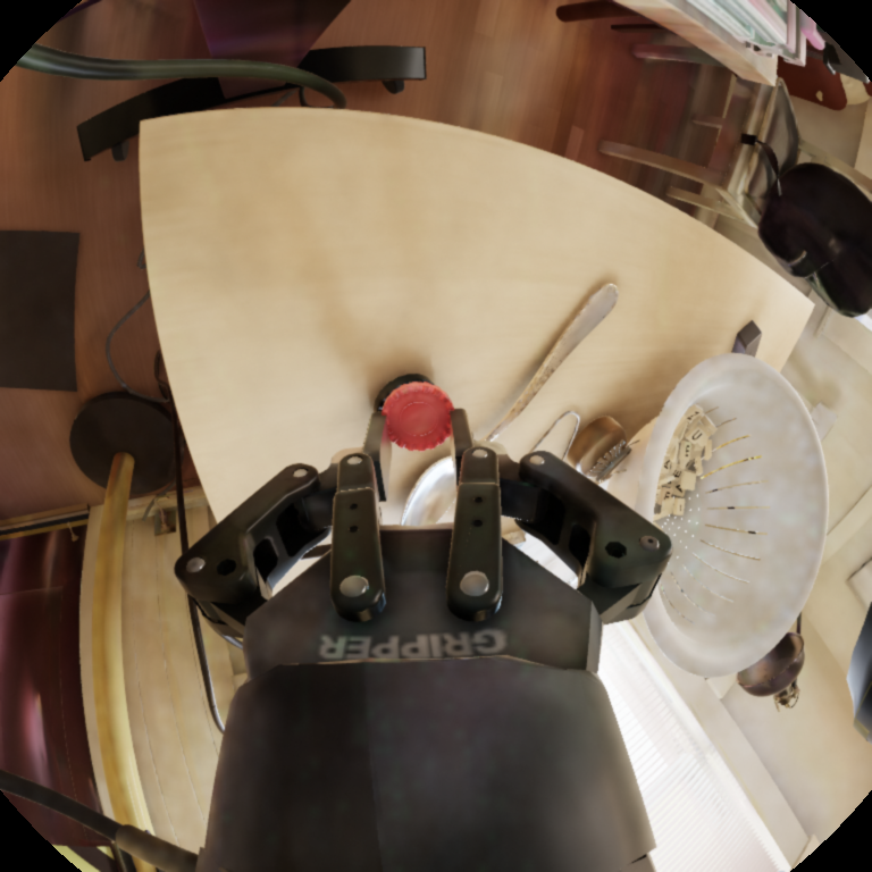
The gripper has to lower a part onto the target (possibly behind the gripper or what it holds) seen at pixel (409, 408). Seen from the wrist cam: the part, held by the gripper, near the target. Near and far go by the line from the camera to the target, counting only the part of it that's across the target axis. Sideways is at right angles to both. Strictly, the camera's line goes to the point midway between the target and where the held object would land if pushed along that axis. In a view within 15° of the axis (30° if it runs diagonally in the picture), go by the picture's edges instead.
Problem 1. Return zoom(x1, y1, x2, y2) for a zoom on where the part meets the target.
zoom(350, 320, 480, 450)
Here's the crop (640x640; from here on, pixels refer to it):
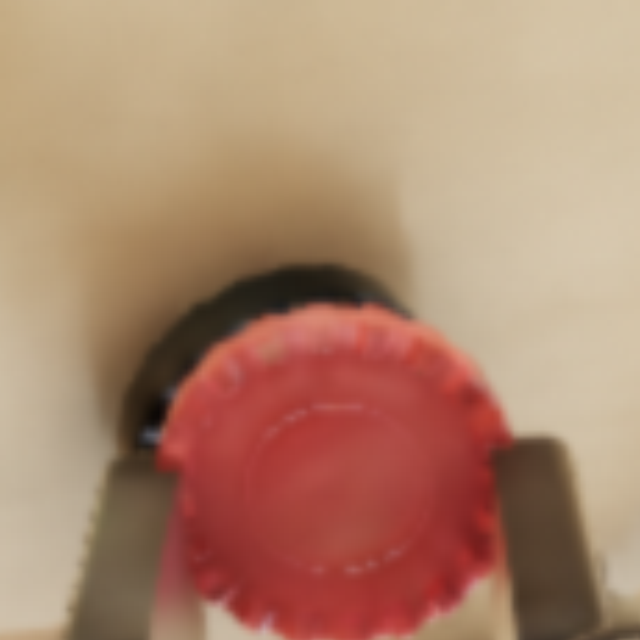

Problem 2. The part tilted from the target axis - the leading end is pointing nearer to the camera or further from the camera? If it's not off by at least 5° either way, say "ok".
further

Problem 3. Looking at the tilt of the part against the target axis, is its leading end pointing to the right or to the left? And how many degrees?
14° right

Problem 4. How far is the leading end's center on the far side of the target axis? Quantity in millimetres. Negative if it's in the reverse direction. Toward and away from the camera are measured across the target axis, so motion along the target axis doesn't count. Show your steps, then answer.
Leading end at [336, 467], target at [294, 437]
Gap along the axis ≈ 9.3 mm
Pushed straight on, it lands at [296, 406]
Its miss has a component of 25.0 px nearer to the camera
Scale that way ≈ 7.62 px/mm
Offset = 25.0 / 7.62 = 3.3 mm
Final answer: -3.3
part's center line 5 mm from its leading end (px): [337, 493]
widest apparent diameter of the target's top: 340 px
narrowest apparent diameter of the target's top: 240 px
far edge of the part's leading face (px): [407, 607]
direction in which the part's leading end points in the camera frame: [-0.06, -0.50, 0.87]
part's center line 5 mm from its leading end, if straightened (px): [359, 502]
